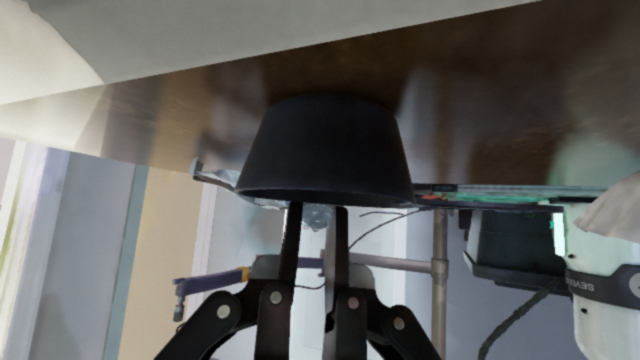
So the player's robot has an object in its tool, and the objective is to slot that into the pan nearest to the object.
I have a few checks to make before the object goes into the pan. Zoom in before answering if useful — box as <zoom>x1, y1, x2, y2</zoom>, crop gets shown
<zoom>130, 10, 460, 340</zoom>
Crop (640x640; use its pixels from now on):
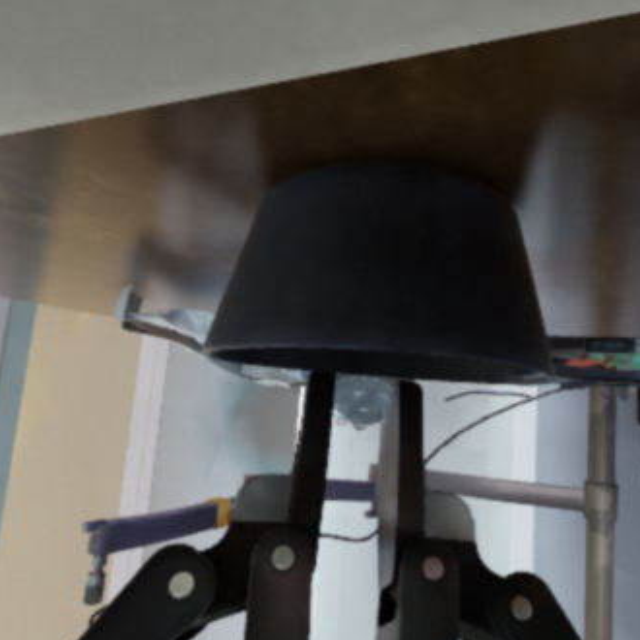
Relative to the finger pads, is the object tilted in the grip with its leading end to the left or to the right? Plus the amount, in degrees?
0.0 deg
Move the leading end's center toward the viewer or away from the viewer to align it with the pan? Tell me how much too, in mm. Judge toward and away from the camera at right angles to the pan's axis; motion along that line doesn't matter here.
Can't tell exactly from this view: somewhere between 5.0 mm toward and 25.0 mm away. I'd look again from closer, or from another side.
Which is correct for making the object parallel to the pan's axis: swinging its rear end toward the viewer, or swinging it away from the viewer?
Away
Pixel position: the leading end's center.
(361, 389)
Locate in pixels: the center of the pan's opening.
(376, 364)
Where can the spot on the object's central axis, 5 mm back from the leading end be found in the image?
(360, 406)
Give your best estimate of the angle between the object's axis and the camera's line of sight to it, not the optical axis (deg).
63.1 deg
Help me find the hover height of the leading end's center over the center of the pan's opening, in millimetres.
6.8 mm
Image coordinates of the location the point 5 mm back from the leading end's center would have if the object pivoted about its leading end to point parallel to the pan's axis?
(359, 408)
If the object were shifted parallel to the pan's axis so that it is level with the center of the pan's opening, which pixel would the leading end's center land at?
(363, 363)
